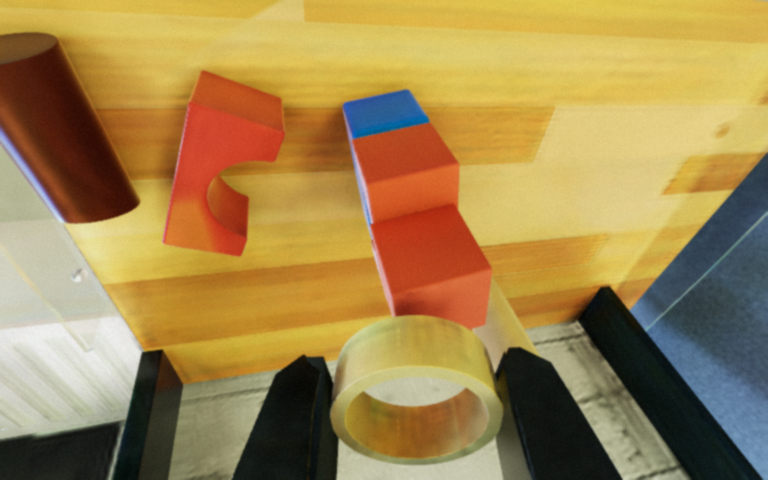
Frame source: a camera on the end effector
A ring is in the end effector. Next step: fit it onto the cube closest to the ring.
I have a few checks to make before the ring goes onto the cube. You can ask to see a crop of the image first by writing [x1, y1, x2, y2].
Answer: [230, 170, 540, 480]
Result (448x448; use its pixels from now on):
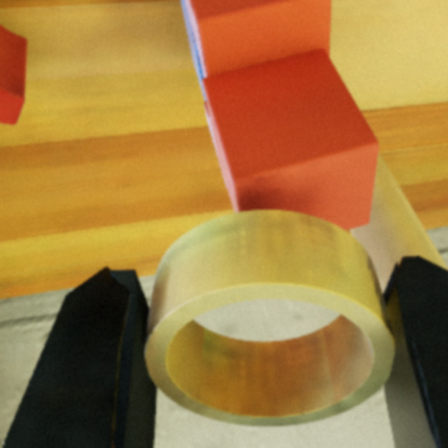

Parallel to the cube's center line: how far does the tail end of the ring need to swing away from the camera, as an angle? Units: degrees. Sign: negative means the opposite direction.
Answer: +14

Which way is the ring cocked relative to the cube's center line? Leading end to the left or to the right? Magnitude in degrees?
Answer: right, 11°

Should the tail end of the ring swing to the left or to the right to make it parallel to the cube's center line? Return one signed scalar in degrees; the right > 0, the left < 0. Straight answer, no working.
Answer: +11

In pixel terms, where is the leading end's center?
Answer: (264, 288)

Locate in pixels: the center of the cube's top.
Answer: (309, 206)

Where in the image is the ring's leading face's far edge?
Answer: (286, 350)

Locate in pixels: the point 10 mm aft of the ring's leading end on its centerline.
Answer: (267, 337)

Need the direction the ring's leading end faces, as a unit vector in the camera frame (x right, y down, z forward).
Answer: [0.02, -0.55, 0.84]

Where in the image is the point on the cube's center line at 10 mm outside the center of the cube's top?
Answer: (327, 248)

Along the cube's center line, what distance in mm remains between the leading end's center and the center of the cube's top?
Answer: 14 mm

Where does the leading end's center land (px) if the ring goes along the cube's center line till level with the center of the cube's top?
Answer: (244, 223)

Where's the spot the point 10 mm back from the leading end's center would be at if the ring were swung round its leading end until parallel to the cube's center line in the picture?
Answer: (281, 341)
